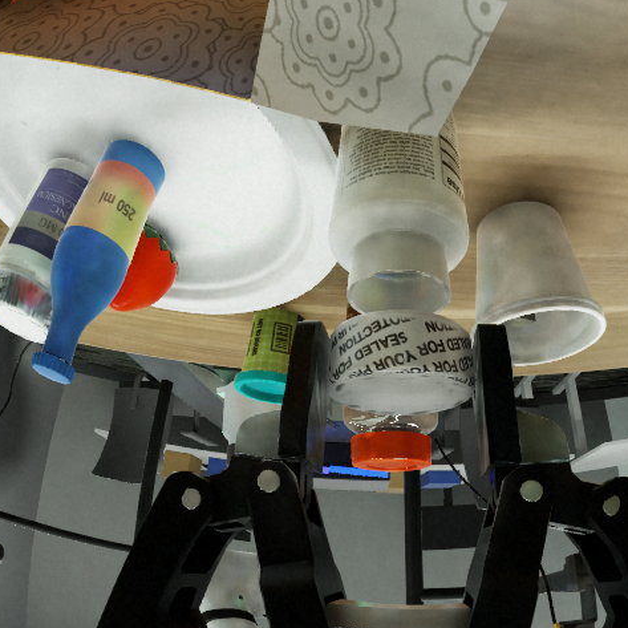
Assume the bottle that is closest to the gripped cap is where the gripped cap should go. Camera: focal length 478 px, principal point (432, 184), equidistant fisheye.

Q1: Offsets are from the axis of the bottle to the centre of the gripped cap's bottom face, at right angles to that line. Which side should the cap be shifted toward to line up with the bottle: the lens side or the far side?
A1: the far side
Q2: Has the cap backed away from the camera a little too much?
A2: No
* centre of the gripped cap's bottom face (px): (400, 340)
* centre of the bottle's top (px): (399, 298)
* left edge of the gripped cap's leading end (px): (331, 338)
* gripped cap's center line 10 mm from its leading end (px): (400, 373)
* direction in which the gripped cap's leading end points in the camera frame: [-0.04, -0.72, 0.70]
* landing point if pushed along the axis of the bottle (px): (400, 294)
